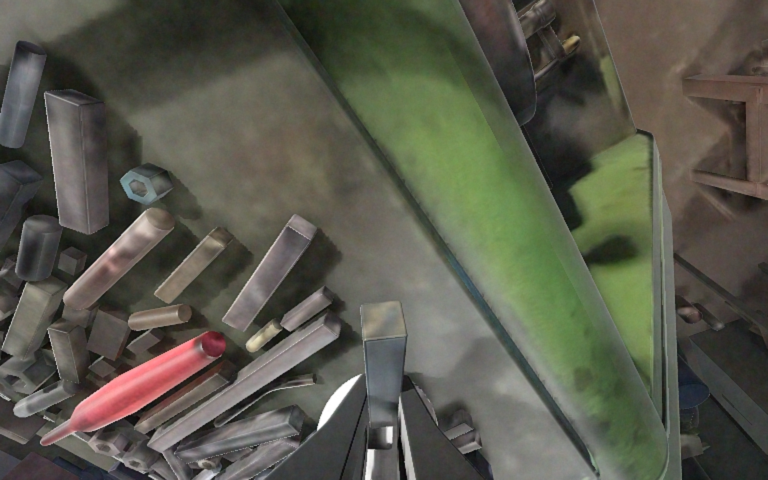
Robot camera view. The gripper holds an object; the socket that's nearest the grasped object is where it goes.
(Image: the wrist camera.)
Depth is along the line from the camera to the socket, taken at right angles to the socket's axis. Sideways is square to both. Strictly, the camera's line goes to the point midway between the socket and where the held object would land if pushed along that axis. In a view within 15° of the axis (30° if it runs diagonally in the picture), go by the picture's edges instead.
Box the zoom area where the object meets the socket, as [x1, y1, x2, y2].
[310, 330, 430, 450]
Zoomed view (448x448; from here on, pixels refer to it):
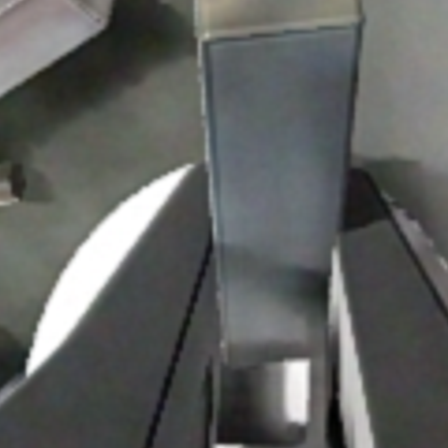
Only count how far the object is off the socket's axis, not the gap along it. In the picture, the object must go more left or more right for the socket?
More left
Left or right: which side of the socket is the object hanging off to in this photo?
right
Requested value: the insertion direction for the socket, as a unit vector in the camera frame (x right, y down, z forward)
[0.11, 0.71, 0.69]
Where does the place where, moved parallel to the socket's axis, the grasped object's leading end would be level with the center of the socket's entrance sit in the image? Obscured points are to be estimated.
[277, 322]
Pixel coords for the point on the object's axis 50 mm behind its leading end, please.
[272, 36]
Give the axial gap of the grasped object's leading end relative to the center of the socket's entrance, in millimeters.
4.4 mm
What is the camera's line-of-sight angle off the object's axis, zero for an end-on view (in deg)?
18 degrees
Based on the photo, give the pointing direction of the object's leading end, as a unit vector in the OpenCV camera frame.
[0.00, 0.72, 0.69]
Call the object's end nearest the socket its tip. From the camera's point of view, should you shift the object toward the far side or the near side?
The near side
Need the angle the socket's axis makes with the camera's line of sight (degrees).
17 degrees
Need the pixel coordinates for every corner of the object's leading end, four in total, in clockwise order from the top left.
[215, 258], [316, 245], [331, 358], [225, 372]
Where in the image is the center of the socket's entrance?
[248, 376]
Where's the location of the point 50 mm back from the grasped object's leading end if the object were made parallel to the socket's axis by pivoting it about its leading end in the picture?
[190, 44]
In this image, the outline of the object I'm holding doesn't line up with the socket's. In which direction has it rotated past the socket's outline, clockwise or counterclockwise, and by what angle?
Counterclockwise, 9°.
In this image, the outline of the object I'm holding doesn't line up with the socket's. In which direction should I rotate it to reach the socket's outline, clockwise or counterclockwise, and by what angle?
Clockwise, 9°.
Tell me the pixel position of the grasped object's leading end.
[272, 306]
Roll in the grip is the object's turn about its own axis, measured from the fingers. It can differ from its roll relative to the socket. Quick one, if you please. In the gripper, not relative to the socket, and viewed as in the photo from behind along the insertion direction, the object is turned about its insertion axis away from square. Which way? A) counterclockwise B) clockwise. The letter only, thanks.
A
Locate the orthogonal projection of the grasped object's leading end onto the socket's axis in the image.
[242, 361]
